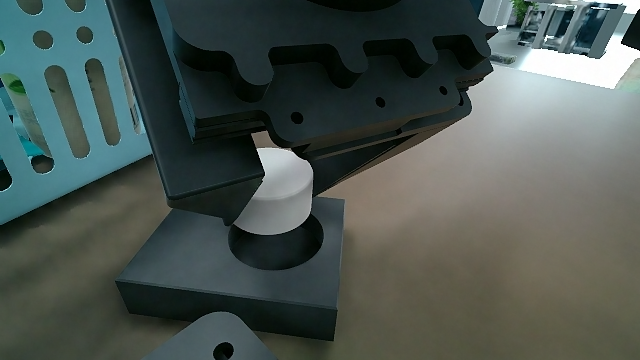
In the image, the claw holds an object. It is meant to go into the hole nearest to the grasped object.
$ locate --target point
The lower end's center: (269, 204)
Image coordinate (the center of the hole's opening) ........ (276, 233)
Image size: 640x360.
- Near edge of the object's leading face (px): (270, 235)
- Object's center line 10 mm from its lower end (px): (269, 187)
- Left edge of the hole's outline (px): (227, 236)
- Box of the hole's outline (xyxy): [227, 204, 323, 270]
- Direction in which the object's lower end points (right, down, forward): [-0.08, 0.80, 0.60]
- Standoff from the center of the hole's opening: 5.3 mm
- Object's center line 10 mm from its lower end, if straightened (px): (268, 186)
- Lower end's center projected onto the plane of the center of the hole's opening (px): (269, 213)
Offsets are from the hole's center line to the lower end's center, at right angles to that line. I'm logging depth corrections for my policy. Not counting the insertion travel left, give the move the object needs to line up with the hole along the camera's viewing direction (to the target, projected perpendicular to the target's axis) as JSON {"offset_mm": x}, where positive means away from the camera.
{"offset_mm": -14.2}
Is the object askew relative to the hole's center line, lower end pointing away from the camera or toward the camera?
Away
